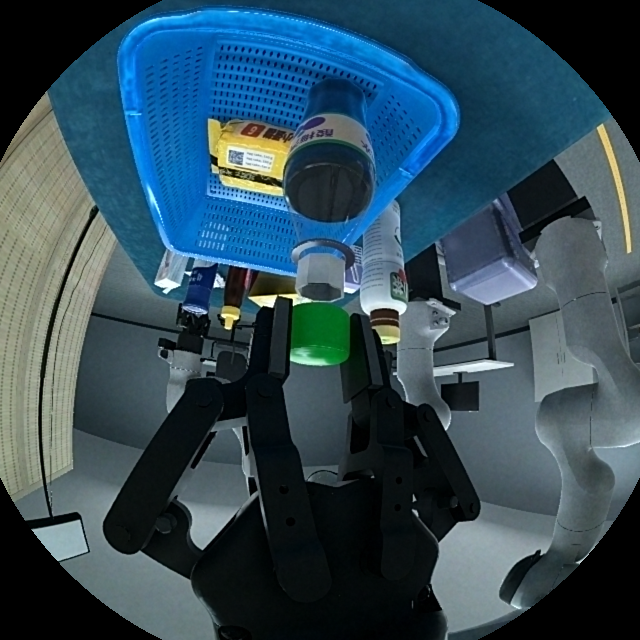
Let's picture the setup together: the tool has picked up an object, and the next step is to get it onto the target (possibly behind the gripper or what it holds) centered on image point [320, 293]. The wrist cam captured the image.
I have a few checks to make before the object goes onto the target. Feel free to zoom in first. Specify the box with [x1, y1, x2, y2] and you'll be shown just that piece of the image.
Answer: [250, 260, 380, 390]
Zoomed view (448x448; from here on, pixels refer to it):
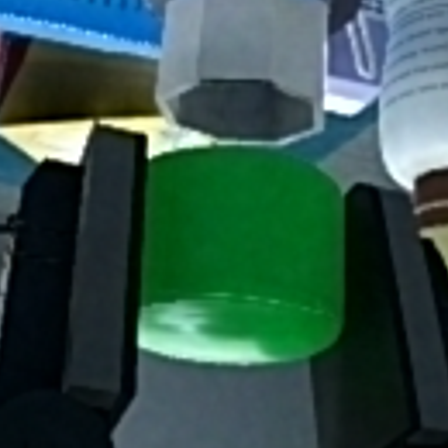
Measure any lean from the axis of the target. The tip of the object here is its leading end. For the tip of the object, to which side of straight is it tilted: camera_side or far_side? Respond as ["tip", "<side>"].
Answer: ["tip", "far_side"]
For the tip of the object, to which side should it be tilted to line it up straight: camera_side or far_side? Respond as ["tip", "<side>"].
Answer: ["tip", "camera_side"]
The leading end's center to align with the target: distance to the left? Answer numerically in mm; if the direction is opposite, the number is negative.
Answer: -0.4
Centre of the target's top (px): (241, 114)
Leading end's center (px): (231, 201)
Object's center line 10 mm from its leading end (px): (226, 269)
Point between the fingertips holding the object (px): (233, 236)
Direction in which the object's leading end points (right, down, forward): [0.05, -0.90, 0.43]
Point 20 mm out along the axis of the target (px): (230, 250)
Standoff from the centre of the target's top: 13.6 mm
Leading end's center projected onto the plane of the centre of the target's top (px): (238, 110)
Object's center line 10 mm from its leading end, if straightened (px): (225, 272)
